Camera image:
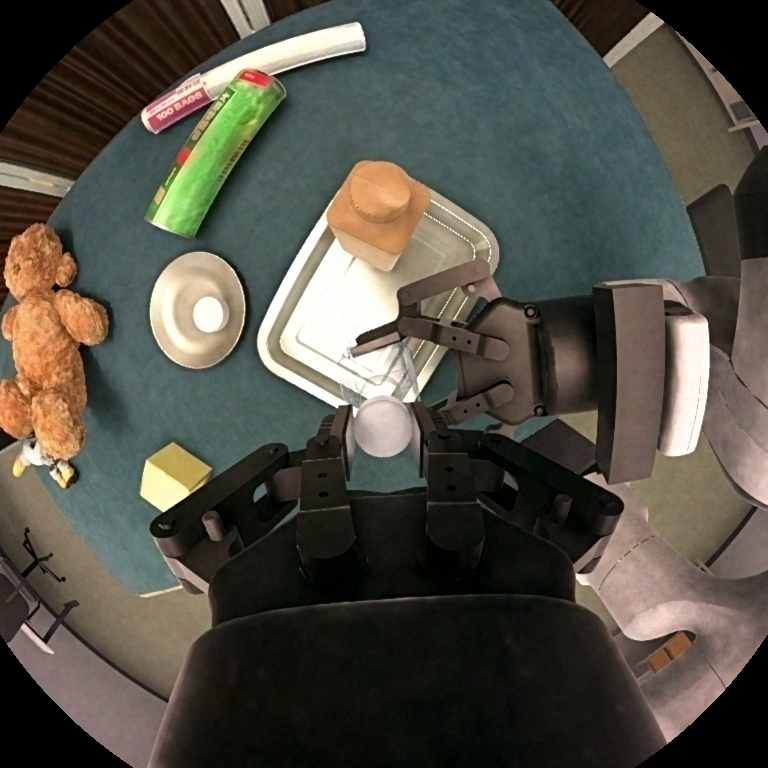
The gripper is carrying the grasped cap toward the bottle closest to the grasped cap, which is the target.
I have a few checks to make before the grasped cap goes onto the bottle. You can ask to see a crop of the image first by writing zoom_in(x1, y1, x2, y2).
zoom_in(310, 350, 440, 480)
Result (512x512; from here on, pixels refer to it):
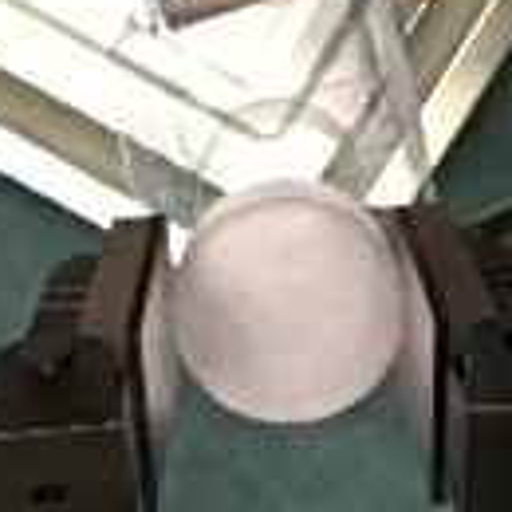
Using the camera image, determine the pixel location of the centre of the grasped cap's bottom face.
(285, 284)
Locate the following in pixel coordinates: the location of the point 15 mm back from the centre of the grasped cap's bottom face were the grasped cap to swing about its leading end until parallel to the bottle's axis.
(290, 329)
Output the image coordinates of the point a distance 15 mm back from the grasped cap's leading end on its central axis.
(288, 313)
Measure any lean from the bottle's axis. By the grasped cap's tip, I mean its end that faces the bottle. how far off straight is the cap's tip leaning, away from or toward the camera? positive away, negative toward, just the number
+8°
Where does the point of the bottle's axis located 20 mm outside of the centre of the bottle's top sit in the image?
(282, 212)
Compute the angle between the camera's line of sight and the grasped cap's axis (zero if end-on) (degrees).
14°
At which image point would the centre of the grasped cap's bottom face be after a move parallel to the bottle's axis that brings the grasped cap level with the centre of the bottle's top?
(280, 221)
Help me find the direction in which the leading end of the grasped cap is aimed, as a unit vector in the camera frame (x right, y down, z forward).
[-0.03, -0.12, 0.99]
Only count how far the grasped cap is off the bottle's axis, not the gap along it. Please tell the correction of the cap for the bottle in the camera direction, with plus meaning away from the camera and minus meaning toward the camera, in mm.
-8.2 mm
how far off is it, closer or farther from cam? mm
farther, 8.2 mm
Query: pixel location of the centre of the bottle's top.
(278, 170)
